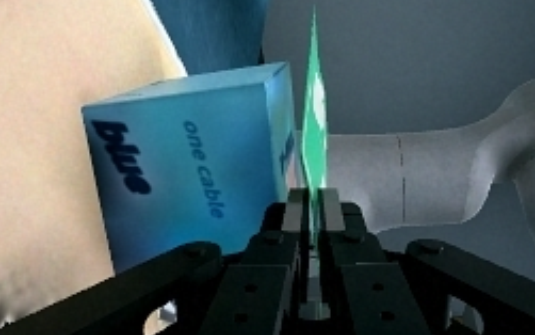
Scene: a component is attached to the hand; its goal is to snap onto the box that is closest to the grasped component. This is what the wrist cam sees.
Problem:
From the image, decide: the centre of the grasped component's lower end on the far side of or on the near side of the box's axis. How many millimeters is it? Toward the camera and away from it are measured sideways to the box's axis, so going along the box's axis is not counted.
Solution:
Can't tell exactly from this view: probably between 9.0 mm to the near side and 20.0 mm to the far side. A closer look or another angle would help.
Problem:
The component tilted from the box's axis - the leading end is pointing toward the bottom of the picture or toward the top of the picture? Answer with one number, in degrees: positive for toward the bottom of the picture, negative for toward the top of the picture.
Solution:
-1
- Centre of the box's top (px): (288, 156)
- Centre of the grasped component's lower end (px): (304, 156)
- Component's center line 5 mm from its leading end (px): (316, 156)
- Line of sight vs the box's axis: 83°
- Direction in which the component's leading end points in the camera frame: [-1.00, 0.03, 0.06]
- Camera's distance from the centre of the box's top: 19.8 cm
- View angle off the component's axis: 85°
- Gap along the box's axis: 6.8 mm
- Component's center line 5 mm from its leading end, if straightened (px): (316, 155)
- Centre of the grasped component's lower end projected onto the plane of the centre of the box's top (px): (288, 157)
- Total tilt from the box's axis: 1°
